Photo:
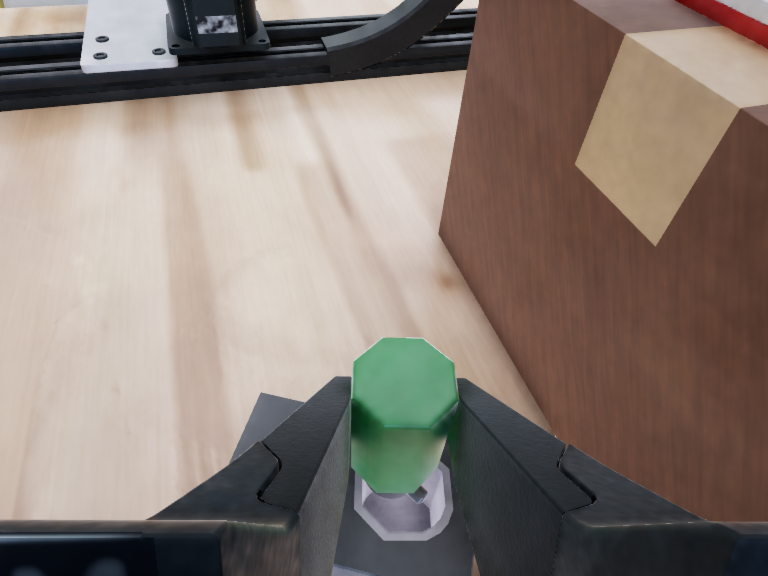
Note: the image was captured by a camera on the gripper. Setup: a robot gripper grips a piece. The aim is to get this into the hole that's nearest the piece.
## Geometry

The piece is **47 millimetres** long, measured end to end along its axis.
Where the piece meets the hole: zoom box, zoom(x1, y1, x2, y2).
zoom(180, 276, 480, 576)
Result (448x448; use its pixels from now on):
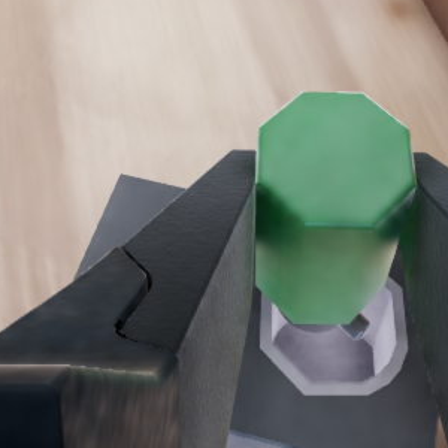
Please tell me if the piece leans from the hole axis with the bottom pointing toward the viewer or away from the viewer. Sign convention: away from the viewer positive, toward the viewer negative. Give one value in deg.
1
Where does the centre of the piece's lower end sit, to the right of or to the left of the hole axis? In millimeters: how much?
Left, 3.9 mm
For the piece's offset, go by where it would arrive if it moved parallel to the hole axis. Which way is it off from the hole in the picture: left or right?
Left
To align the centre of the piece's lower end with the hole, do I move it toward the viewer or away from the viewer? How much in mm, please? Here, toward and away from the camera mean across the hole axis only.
Toward, 2.8 mm
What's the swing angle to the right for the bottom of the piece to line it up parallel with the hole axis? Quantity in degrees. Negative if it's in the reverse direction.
0
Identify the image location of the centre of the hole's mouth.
(333, 317)
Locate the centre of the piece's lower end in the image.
(314, 295)
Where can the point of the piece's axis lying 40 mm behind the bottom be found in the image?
(331, 179)
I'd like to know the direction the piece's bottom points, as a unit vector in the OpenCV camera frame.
[-0.05, 0.66, 0.75]
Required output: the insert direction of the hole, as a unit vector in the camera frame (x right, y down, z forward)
[-0.05, 0.67, 0.74]
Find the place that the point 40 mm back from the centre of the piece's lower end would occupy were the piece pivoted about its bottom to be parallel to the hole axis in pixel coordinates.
(332, 174)
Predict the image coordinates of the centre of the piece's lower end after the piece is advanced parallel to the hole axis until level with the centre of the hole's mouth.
(313, 296)
